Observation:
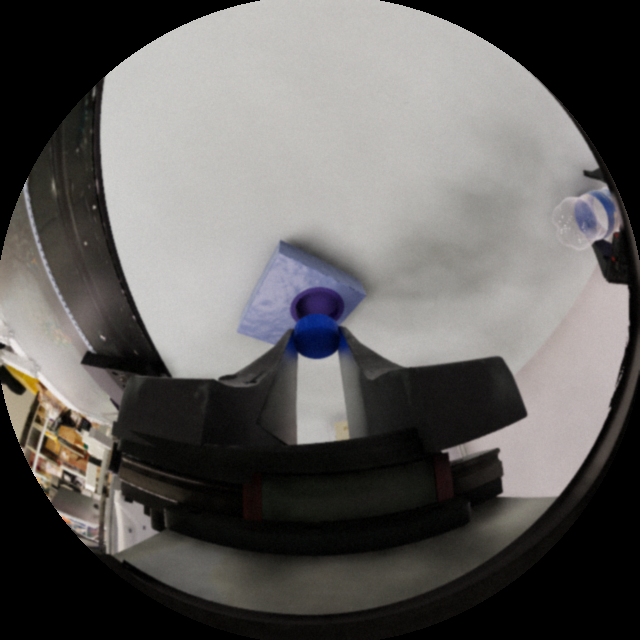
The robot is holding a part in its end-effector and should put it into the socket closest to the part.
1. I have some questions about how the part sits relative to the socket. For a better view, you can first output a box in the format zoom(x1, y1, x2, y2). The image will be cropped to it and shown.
zoom(280, 270, 380, 370)
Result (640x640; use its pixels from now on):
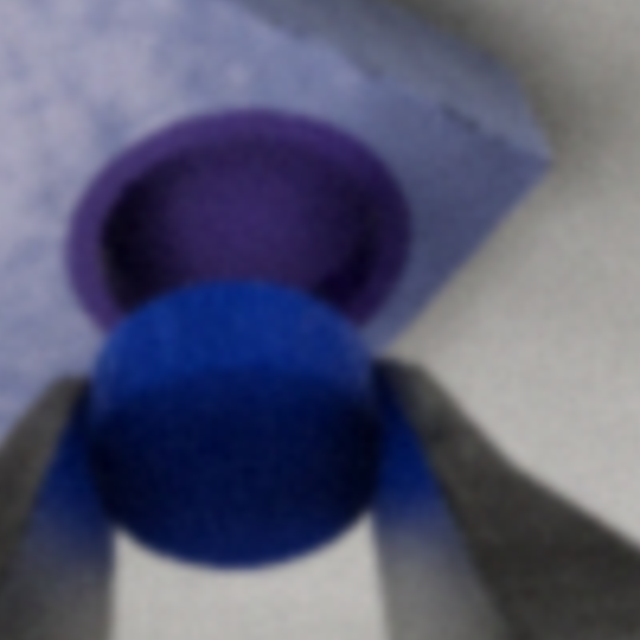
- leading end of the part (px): x=234, y=394
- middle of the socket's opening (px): x=239, y=252
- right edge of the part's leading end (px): x=379, y=381
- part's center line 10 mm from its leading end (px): x=236, y=461
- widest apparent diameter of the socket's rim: 283 px
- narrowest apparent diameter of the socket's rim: 214 px
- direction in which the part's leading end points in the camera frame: [-0.03, -0.63, 0.77]
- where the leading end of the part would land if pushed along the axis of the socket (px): x=216, y=255

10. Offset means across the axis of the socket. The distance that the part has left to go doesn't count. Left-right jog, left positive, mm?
-2.7 mm

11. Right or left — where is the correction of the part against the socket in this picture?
Right

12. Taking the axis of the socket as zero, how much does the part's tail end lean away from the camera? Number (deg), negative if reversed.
-4

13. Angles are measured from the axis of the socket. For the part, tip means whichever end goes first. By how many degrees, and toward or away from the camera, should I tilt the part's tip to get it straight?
4 degrees, toward the camera.
